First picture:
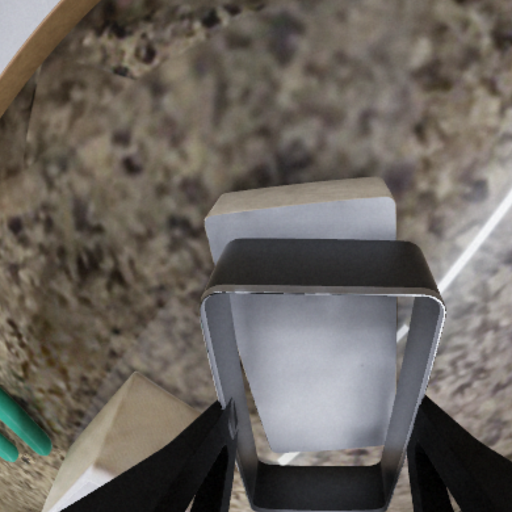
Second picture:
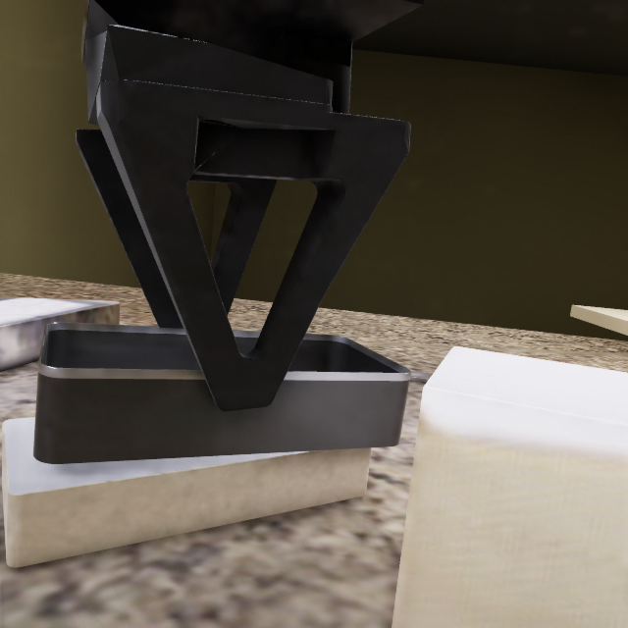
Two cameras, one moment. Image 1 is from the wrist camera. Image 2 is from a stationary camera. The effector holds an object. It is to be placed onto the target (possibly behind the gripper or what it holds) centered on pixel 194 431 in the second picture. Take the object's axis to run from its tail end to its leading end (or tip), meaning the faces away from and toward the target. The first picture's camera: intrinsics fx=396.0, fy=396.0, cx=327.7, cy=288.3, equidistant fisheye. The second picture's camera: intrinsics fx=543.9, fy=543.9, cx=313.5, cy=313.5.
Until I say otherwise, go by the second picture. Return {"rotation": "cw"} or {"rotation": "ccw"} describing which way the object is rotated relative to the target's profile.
{"rotation": "cw"}
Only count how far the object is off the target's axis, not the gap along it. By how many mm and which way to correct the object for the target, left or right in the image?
8 mm left
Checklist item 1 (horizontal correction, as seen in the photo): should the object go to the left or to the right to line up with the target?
Left
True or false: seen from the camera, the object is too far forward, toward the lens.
False
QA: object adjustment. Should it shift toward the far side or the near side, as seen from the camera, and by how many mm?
Near side, 3 mm
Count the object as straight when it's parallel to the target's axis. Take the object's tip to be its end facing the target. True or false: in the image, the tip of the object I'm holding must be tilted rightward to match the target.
True
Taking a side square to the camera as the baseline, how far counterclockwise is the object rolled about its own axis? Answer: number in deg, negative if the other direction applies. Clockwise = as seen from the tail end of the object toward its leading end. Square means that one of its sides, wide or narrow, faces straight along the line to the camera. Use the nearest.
+17
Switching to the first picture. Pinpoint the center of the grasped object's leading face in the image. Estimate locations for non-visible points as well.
(320, 384)
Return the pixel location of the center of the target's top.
(318, 358)
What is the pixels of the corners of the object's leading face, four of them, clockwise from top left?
(219, 237), (426, 241), (381, 465), (257, 464)
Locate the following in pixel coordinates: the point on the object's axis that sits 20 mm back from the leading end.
(320, 435)
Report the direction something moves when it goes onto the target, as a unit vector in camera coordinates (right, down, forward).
[-0.02, -0.53, 0.85]
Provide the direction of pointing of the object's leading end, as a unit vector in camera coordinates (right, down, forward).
[-0.01, -0.55, 0.83]
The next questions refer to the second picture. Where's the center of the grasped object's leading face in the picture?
(222, 419)
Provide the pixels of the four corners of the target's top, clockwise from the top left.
(1, 418), (300, 394), (377, 443), (5, 497)
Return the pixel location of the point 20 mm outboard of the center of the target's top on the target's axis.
(199, 368)
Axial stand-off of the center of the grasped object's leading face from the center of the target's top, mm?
3 mm
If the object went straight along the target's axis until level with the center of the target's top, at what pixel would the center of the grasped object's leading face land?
(222, 428)
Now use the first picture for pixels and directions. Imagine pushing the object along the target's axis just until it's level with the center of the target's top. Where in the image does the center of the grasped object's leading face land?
(320, 378)
